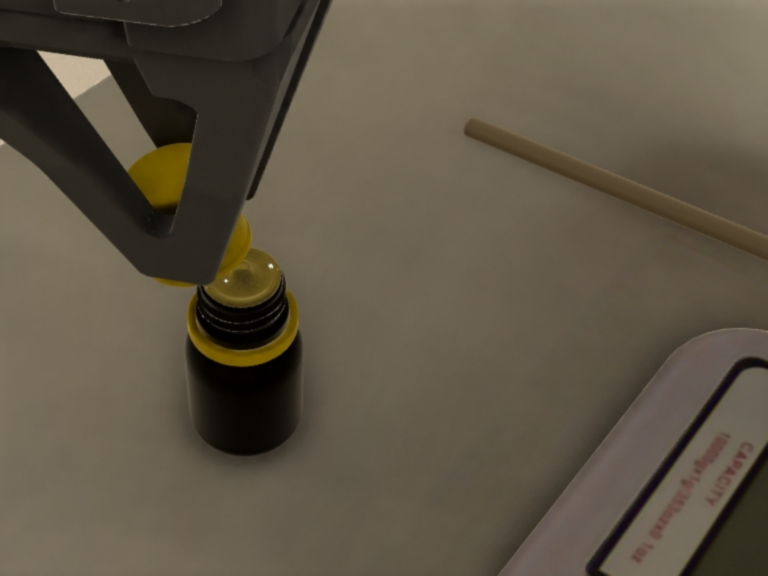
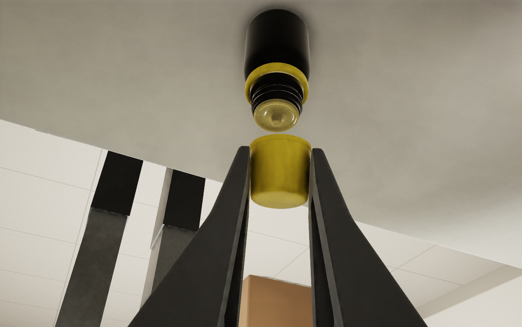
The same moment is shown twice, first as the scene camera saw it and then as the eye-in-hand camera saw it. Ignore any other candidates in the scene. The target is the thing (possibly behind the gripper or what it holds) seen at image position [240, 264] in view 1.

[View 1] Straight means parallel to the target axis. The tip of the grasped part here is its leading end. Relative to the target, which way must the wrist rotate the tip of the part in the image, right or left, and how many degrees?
Left, 13 degrees
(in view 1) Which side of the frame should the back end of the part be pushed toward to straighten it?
Right
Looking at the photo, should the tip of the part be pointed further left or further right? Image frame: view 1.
It should be pointed further left.
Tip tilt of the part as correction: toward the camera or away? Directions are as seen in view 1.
As correction, the tip should be tilted 6° away from the camera.
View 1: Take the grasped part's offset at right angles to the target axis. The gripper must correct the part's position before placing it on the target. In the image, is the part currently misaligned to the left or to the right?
To the left
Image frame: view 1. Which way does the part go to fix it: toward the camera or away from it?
Toward the camera, 1 mm.
